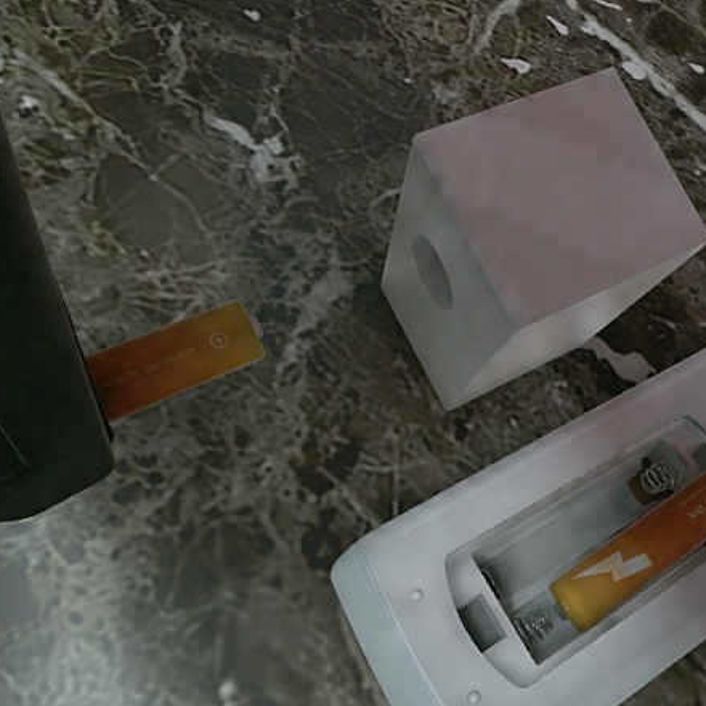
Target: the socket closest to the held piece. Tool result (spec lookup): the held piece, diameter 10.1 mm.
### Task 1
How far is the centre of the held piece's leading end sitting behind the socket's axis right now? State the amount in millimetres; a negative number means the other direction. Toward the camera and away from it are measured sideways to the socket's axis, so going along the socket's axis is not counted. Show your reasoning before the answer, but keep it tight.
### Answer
Leading end at (259, 325), socket at (432, 273)
Gap along the axis ≈ 30.0 mm
Pushed straight in, it lands at (427, 256)
Its miss has a component of 1.8 px toward the viewer
Scale that way ≈ 1.73 px/mm
Offset = 1.8 / 1.73 = 1.0 mm
Answer: -1.0
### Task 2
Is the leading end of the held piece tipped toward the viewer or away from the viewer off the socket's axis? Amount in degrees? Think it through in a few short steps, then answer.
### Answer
If it were straight, the held piece would be seen about 87° from end-on
It's seen about 87° from end-on
Its rear end leans 87 - 87 = 0°
Answer: 0°
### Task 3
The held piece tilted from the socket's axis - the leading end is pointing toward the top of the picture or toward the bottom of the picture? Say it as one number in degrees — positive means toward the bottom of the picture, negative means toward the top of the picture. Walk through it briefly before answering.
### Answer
Leading end at (259, 325)
20 mm back along its center line: (129, 377)
If it were straight, that would be at (130, 377)
The difference has a component of 0.9 px toward the top of the picture
At about 6.91 px/mm, that's 0.9 / 6.91 = 0.1 mm
Its rear end leans asin(0.1 / 20) = 0° that way
Answer: 0
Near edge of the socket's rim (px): (444, 268)
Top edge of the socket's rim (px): (415, 232)
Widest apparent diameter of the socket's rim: 86 px
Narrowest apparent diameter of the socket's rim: 25 px
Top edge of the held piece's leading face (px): (245, 295)
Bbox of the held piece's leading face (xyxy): [245, 295, 273, 353]
